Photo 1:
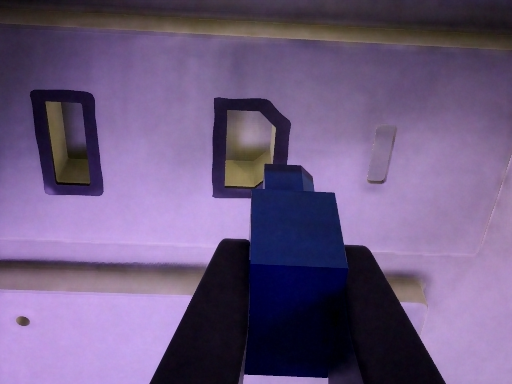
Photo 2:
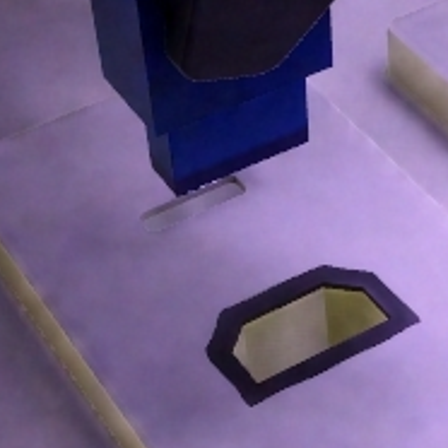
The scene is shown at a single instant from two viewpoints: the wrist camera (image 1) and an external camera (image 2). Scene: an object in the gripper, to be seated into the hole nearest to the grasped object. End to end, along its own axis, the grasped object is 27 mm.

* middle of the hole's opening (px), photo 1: (250, 151)
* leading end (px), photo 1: (285, 206)
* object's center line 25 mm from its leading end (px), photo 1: (291, 316)
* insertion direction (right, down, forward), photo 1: [-0.02, -0.55, 0.83]
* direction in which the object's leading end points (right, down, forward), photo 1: [0.01, -0.57, 0.82]
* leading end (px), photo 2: (226, 148)
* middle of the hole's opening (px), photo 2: (304, 325)
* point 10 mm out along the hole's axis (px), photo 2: (297, 264)
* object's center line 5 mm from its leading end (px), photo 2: (222, 112)
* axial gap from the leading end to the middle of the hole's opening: 25.5 mm
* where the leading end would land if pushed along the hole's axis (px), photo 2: (249, 313)
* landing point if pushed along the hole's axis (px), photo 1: (277, 133)
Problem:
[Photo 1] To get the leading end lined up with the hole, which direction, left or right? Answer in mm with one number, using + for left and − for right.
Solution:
+5.9
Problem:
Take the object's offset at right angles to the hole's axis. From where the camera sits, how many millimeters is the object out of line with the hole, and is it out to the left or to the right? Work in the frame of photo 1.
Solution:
5.9 mm, to the right
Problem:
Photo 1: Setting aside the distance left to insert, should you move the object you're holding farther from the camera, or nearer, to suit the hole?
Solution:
Farther
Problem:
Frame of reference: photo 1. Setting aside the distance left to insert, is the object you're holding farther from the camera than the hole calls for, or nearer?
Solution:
Nearer
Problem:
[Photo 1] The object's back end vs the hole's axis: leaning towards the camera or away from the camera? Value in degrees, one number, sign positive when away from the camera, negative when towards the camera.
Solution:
+1.1
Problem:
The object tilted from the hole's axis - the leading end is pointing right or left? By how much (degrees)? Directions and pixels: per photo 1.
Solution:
right, 1.4°
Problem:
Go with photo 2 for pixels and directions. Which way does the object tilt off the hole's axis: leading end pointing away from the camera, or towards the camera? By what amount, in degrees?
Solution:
away, 0.6°
